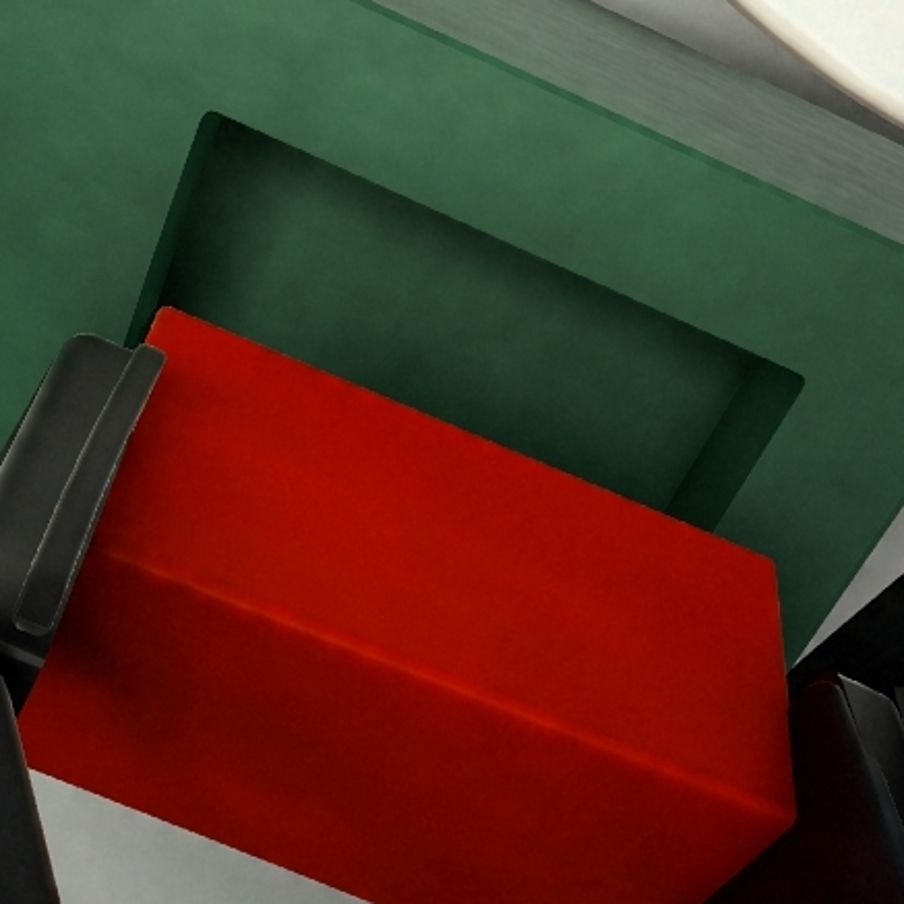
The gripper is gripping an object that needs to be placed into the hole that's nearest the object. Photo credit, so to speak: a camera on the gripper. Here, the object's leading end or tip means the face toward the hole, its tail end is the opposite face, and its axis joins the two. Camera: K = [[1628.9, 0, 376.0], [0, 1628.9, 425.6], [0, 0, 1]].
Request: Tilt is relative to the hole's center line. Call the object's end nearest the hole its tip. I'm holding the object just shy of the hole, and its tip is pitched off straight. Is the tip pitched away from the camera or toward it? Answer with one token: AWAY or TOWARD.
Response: TOWARD
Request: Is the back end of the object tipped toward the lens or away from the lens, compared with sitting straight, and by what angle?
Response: Away from the lens, 12°
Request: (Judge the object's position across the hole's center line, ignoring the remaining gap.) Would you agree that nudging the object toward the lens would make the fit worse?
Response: No
